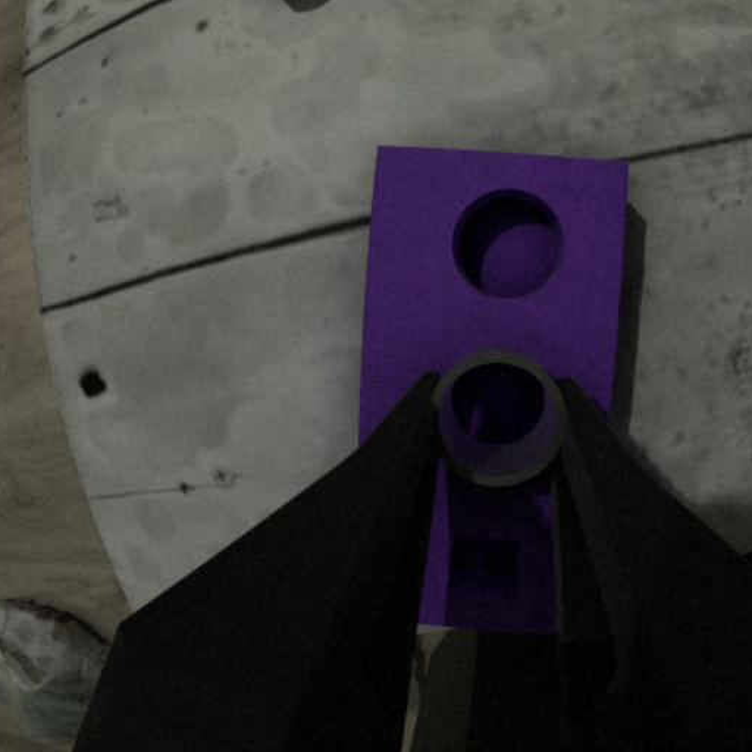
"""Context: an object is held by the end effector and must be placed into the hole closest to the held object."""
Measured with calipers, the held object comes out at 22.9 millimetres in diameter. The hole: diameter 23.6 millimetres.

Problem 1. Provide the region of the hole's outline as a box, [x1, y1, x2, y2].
[440, 364, 551, 470]
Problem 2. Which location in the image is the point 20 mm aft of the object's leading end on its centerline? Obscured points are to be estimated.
(497, 416)
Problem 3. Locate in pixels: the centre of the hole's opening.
(495, 418)
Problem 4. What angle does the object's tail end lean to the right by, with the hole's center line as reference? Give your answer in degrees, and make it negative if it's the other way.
+1
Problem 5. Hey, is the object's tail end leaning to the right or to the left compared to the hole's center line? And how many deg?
Right, 1°
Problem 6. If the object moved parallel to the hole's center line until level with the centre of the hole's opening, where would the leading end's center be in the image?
(498, 396)
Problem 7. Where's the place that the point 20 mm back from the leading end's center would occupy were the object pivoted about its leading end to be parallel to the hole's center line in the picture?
(495, 424)
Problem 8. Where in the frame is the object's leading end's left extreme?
(442, 398)
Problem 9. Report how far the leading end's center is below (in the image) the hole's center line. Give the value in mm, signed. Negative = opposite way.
-5.0
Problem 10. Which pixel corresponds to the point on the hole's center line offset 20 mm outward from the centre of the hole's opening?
(492, 446)
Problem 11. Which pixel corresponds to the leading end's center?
(497, 399)
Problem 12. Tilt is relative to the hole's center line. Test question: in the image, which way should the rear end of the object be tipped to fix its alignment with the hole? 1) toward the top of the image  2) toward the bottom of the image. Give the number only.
2
